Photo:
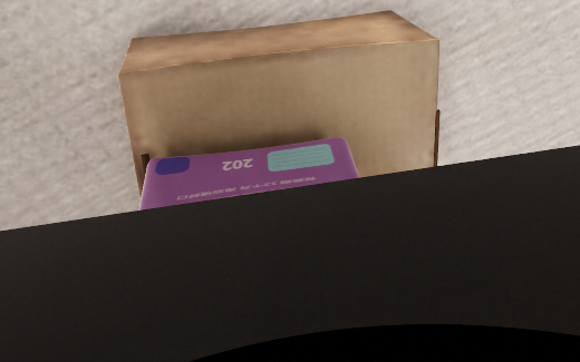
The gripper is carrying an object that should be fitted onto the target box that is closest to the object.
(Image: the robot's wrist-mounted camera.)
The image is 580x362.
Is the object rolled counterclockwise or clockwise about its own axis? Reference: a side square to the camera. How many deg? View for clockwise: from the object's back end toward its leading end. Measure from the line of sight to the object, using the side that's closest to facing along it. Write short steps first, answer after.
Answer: Across its leading end, its midline runs from [167, 226] to [350, 199]
Square to the camera, that would run from [165, 218] to [350, 207]
So it's rolled about 6° counterclockwise
Answer: Counterclockwise, 6°
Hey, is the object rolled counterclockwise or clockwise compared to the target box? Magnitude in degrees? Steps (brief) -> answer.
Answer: Across its leading end, its midline runs from [167, 226] to [350, 199]
Matched to the target box, that would run from [165, 221] to [350, 204]
So it's rolled about 4° counterclockwise
Answer: Counterclockwise, 4°
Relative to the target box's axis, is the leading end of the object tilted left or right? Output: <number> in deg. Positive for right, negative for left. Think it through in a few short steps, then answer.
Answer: Leading end at [258, 213]
10 mm back along its center line: [259, 230]
If it were straight, that would be at [261, 228]
The difference has a component of 2.2 px left
At about 2.87 px/mm, that's 2.2 / 2.87 = 0.8 mm
Its back end leans asin(0.8 / 10) = 5° that way, so its leading end points right
Answer: 5
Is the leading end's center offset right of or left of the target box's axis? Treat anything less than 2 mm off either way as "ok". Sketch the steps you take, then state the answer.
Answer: Leading end at [258, 213], target box at [293, 168]
Gap along the axis ≈ 8.3 mm
Pushed straight on, it lands at [256, 201]
Its miss has a component of 43.4 px left
Scale that way ≈ 2.65 px/mm
Offset = 43.4 / 2.65 = 16.4 mm
Answer: Left
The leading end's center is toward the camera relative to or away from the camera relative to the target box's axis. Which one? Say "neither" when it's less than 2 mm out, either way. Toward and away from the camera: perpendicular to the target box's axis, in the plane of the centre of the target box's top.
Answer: Away
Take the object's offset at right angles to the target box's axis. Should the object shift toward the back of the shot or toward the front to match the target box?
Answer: Toward the front
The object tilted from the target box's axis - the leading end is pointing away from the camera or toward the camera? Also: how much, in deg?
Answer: Toward, 4°
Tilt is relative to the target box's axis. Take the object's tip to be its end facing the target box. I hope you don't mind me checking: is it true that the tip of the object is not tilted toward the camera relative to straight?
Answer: No
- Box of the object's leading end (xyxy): [148, 128, 356, 288]
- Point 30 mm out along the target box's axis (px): [307, 210]
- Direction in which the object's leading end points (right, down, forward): [-0.08, -0.42, 0.91]
